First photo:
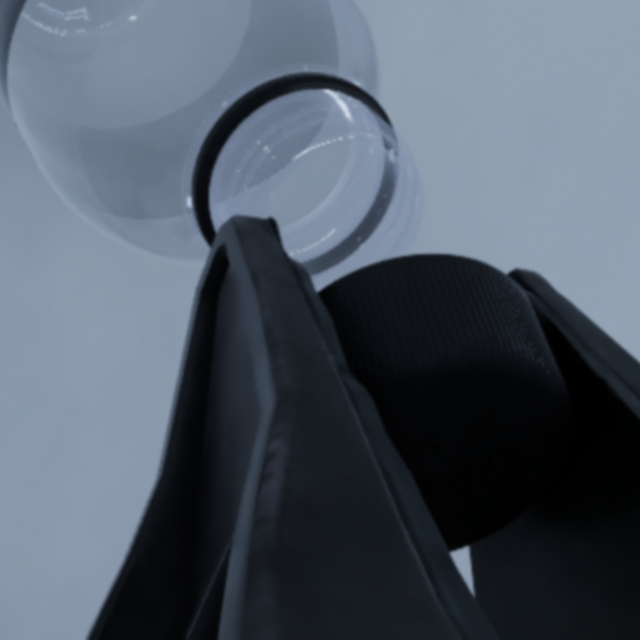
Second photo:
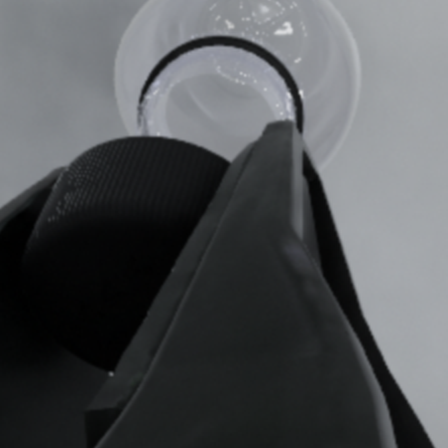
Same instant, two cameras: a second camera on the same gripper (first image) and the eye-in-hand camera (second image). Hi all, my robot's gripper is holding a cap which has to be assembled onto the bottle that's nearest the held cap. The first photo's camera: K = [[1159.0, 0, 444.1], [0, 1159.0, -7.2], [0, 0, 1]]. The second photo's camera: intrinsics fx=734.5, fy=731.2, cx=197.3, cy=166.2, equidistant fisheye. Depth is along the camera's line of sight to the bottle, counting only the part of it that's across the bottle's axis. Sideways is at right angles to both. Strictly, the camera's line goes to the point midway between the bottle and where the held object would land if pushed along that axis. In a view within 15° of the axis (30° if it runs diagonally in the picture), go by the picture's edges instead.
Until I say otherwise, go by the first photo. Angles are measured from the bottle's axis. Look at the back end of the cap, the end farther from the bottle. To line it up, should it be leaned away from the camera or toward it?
Toward it
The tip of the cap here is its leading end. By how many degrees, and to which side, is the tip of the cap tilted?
19° to the right
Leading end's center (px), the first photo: [402, 360]
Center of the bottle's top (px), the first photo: [342, 221]
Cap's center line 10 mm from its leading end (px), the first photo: [425, 434]
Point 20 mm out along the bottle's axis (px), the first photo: [412, 291]
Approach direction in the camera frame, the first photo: [-0.48, -0.24, 0.84]
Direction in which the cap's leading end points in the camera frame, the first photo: [-0.26, -0.48, 0.84]
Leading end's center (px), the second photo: [161, 231]
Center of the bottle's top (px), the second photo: [213, 138]
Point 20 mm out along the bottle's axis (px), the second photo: [199, 173]
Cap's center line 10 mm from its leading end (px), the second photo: [145, 285]
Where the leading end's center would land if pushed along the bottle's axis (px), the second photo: [189, 166]
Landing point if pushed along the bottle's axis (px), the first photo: [298, 244]
